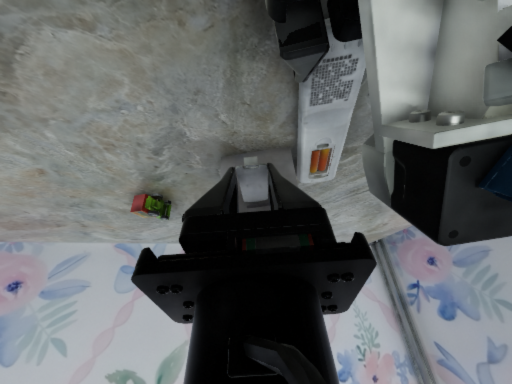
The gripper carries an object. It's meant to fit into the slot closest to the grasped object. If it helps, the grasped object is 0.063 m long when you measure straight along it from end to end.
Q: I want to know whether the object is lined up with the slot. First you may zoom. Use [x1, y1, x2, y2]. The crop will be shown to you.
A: [210, 150, 310, 250]
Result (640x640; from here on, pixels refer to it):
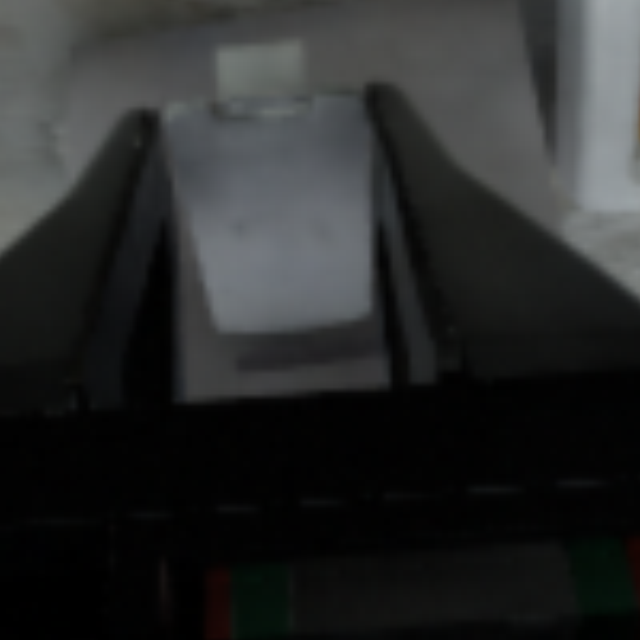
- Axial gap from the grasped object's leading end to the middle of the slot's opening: 0.25 cm
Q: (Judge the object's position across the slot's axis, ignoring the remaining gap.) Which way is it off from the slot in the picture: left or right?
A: Left
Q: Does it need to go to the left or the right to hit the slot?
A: right
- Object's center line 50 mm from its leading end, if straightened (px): (233,154)
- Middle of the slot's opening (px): (315,353)
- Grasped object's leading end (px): (293,324)
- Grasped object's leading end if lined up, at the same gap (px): (313,346)
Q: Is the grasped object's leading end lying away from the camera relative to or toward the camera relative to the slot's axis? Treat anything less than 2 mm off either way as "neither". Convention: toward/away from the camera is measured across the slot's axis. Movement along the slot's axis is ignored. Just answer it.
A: Away
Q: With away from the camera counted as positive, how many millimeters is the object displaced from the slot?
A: 5.0 mm
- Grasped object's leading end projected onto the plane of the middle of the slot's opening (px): (296,330)
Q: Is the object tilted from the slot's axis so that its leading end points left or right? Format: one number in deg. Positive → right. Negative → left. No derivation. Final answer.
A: -5
